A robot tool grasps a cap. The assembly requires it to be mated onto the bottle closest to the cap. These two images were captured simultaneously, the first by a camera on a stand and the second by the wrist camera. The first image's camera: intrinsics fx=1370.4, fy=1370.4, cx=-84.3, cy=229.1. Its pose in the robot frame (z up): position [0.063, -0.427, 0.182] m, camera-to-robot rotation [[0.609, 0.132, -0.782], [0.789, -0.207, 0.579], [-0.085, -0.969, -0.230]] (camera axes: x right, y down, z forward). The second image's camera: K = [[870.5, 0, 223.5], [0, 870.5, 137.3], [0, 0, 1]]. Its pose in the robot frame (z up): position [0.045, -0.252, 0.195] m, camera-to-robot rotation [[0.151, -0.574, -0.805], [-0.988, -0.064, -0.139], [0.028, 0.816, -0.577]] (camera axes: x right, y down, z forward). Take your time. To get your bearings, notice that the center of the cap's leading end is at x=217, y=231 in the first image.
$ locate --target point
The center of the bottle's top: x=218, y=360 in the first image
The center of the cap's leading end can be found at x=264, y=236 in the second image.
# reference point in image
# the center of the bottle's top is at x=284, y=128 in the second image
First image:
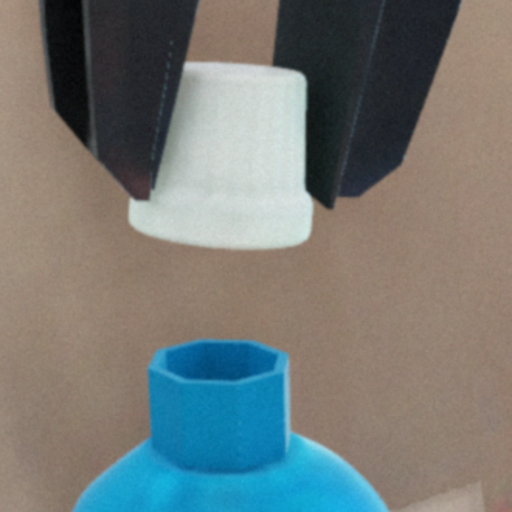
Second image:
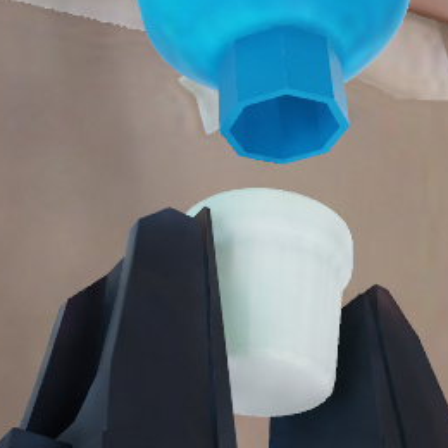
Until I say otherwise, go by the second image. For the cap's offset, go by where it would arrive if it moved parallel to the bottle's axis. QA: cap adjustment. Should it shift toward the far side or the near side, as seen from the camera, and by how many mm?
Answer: Near side, 1.6 mm

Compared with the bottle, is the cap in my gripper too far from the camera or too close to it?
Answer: It's too far from the camera.

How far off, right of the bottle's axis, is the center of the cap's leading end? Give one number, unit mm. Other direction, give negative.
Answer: -4.3

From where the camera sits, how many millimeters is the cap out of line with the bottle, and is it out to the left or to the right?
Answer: 4.3 mm, to the left

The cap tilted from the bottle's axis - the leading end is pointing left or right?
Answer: right

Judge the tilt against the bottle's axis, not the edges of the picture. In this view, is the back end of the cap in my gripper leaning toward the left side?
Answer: Yes

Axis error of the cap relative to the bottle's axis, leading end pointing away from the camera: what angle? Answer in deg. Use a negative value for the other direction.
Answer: 5

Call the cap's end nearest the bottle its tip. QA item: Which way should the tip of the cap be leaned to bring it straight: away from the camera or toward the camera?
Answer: The tip should be leaned 5° toward the camera.
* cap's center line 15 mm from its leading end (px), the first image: x=226, y=129
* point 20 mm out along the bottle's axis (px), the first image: x=213, y=227
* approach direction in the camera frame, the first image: [0.09, 0.97, 0.23]
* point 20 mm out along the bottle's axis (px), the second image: x=294, y=239
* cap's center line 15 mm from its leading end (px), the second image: x=259, y=328
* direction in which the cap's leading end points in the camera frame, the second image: [0.08, -0.77, 0.63]
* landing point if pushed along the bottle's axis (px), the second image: x=258, y=136
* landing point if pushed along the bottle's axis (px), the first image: x=221, y=350

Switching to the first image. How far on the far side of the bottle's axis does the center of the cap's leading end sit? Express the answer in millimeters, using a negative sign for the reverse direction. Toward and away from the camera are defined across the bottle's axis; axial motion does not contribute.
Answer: 4.6

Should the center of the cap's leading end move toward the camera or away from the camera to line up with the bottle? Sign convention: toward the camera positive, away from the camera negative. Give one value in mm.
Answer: 4.6
